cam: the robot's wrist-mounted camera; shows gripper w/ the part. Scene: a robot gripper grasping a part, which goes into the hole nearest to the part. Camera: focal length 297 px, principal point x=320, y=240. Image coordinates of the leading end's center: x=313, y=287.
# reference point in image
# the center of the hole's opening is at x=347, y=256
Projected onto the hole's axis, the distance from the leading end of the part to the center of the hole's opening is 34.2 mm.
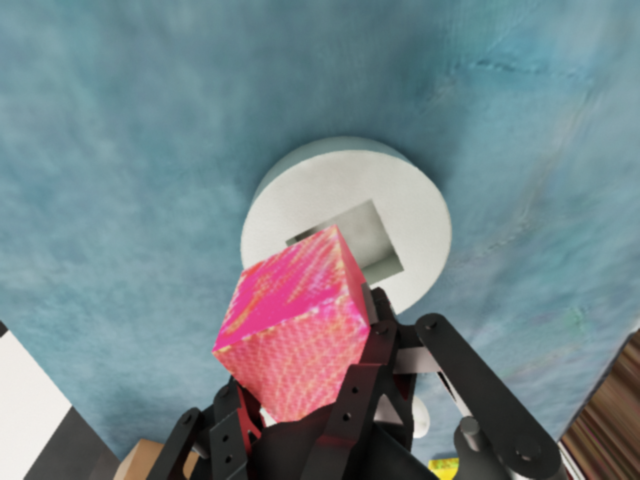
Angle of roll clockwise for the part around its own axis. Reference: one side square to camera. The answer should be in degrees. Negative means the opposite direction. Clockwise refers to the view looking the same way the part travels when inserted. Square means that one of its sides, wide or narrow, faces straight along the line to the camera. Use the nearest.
-27
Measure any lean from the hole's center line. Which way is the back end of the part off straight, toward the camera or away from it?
Toward the camera, by 5°.
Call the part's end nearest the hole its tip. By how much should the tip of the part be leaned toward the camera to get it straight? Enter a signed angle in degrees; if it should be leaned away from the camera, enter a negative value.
5°
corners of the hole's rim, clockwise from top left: x=283, y=241, x=371, y=197, x=405, y=270, x=327, y=304
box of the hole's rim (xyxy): [283, 197, 405, 304]
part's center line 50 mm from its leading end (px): x=314, y=343
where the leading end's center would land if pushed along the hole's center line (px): x=311, y=258
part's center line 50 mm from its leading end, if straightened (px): x=316, y=349
